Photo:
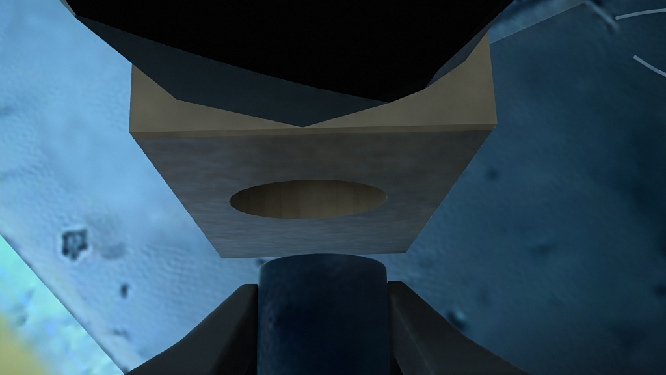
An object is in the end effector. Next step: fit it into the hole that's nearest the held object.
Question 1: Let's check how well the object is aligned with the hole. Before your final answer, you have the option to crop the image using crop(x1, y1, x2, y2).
crop(180, 85, 470, 375)
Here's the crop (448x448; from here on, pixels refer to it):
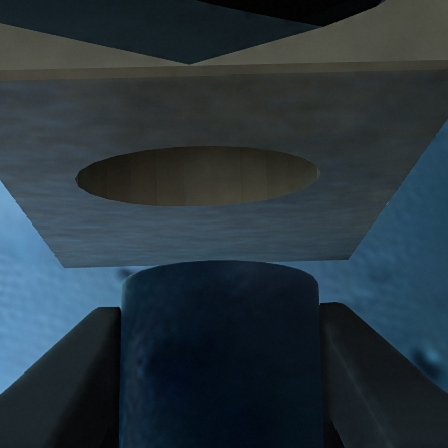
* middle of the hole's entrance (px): (198, 179)
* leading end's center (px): (220, 282)
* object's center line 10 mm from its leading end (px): (220, 365)
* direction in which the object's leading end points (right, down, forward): [-0.01, -0.94, 0.33]
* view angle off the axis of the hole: 76 degrees
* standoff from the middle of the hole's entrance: 11 mm
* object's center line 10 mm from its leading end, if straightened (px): (222, 365)
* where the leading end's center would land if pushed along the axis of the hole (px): (217, 194)
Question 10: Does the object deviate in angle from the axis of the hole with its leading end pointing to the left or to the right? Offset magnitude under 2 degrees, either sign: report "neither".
neither
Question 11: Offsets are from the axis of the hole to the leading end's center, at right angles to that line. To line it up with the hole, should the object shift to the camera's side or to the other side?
the camera's side
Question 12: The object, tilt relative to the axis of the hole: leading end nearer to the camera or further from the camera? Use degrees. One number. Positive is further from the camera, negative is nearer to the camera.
4
